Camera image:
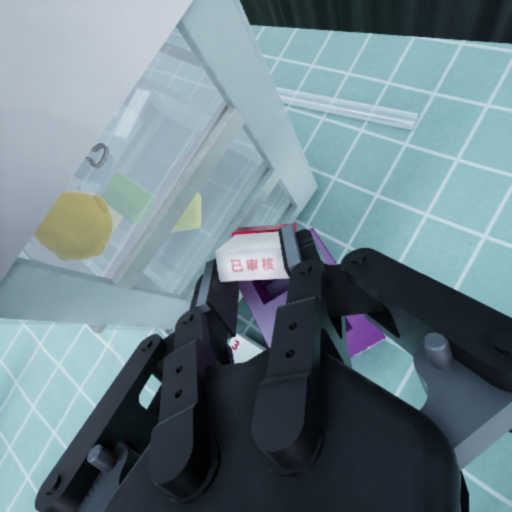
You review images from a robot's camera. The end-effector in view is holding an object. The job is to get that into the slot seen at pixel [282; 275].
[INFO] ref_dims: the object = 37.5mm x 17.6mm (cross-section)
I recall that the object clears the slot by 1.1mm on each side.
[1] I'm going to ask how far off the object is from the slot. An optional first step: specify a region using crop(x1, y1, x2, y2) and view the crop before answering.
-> crop(130, 90, 380, 340)
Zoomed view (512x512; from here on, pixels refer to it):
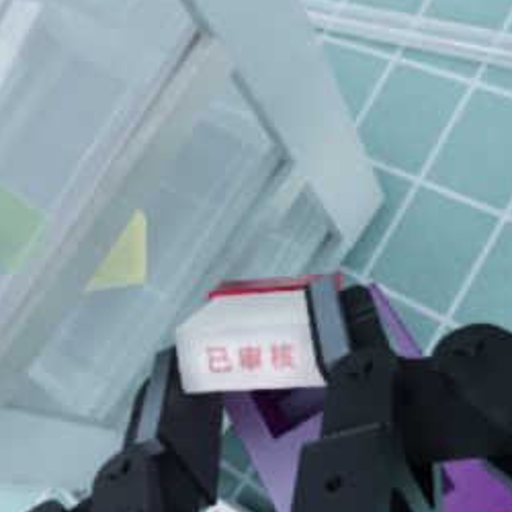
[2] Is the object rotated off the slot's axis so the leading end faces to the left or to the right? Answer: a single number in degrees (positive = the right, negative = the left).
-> -10
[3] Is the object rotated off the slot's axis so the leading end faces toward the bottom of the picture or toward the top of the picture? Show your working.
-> Leading end at (283, 304)
50 mm back along its center line: (259, 342)
If it were straight, that would be at (218, 245)
The difference has a component of 92.7 px toward the bottom of the picture
At about 3.91 px/mm, that's 92.7 / 3.91 = 23.7 mm
Its tail end leans asin(23.7 / 50) = 28° that way, so its leading end points toward the top of the picture
Final answer: up
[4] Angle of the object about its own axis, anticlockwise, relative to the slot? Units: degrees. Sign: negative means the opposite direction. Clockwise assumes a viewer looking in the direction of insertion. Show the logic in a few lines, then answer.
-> Across its leading end, its midline runs from (225, 309) to (343, 300)
Matched to the slot, that would run from (236, 337) to (333, 270)
So it's rolled about 30° clockwise
Final answer: -30
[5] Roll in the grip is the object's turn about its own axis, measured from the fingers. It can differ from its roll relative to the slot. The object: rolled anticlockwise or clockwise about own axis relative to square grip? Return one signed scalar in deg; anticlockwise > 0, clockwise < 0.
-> -20
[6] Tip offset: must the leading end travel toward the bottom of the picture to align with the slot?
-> yes
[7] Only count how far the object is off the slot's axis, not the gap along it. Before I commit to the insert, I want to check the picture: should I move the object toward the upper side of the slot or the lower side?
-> Move it toward the lower side in the picture.
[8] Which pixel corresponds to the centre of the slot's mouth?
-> (312, 380)
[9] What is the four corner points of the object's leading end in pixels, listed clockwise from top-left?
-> (221, 281), (341, 272), (345, 328), (228, 335)
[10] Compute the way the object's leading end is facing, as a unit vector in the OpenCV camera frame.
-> [0.15, -0.23, 0.96]
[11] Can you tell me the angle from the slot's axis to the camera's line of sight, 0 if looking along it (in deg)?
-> 20°
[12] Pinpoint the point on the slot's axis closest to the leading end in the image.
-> (304, 375)
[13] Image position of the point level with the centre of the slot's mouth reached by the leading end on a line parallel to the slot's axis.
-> (291, 312)
